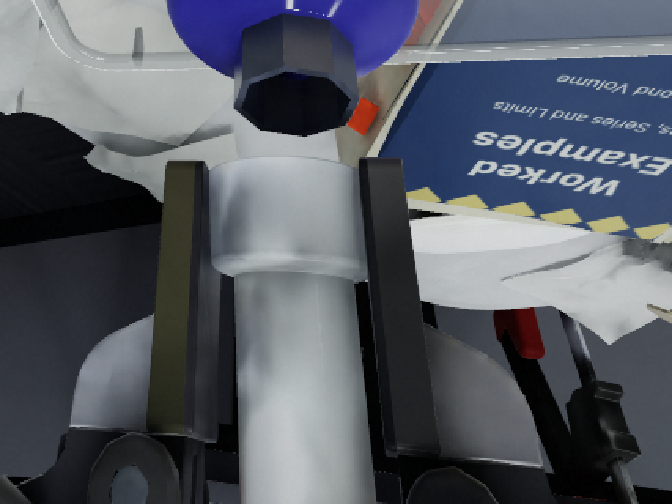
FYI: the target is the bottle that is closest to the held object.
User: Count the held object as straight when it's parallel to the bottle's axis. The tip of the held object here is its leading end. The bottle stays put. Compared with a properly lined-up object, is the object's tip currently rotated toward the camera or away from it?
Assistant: The tip is rotated 13° toward the camera.
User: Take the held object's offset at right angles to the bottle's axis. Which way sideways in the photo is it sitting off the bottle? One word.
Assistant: left
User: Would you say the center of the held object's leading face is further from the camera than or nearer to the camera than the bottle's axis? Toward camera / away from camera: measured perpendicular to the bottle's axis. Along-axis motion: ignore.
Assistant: Further
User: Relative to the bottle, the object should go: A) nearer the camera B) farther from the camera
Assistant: A
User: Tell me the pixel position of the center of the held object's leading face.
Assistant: (286, 176)
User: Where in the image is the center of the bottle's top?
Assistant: (294, 104)
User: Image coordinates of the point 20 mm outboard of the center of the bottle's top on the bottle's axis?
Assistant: (299, 214)
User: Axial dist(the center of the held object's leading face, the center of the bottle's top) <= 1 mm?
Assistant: No
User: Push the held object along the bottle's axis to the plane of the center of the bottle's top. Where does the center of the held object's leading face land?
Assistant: (285, 127)
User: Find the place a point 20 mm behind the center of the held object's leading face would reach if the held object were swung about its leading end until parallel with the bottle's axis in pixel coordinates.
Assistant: (289, 299)
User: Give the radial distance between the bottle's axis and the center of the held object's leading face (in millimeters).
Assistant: 8
